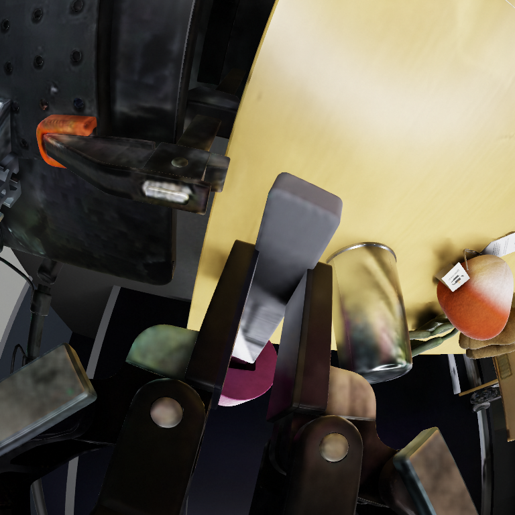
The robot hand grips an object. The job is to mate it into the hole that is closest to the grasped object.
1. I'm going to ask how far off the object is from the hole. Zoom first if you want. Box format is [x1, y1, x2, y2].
[200, 280, 300, 380]
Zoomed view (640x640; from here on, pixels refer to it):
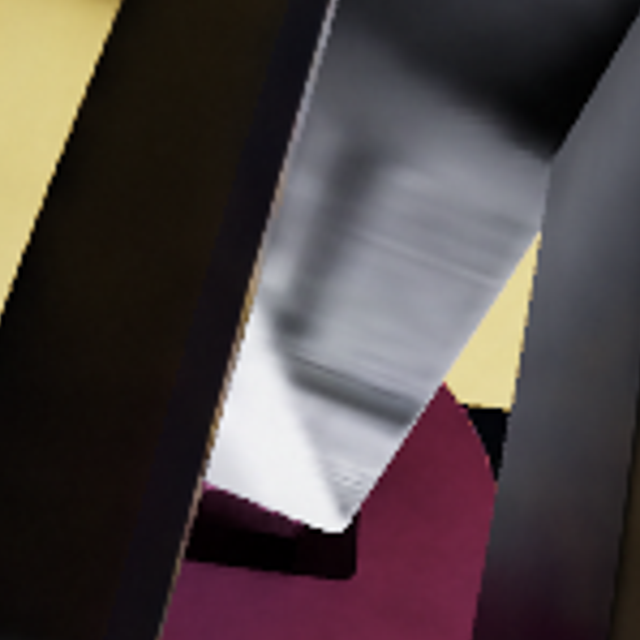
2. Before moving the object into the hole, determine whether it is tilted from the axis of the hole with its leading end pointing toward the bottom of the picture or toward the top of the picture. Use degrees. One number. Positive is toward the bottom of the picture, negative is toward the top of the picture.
-2
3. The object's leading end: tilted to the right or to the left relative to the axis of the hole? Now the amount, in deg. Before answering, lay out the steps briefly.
Leading end at [275, 471]
50 mm back along its center line: [358, 294]
If it were straight, that would be at [446, 276]
The difference has a component of 87.4 px to the left
At about 14.13 px/mm, that's 87.4 / 14.13 = 6.2 mm
Its back end leans asin(6.2 / 50) = 7° that way, so its leading end points to the right
Answer: Right, 7 deg
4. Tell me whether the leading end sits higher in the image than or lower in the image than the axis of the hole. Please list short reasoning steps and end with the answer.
Leading end at [275, 471], hole at [260, 515]
Gap along the axis ≈ 1.0 mm
Pushed straight in, it lands at [273, 474]
Its miss has a component of 42.3 px toward the top of the picture
Scale that way ≈ 9.98 px/mm
Offset = 42.3 / 9.98 = 4.2 mm
Answer: Higher
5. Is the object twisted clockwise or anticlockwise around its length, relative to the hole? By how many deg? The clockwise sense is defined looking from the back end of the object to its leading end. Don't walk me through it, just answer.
Clockwise, 16 deg
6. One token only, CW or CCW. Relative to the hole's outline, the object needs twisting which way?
CCW
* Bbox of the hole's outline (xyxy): [153, 446, 361, 582]
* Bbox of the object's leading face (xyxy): [184, 405, 366, 537]
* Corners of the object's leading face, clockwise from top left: [214, 405], [366, 464], [338, 537], [184, 477]
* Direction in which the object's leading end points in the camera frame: [-0.16, 0.57, 0.80]
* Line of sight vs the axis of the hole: 19 deg
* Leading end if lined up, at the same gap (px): [262, 513]
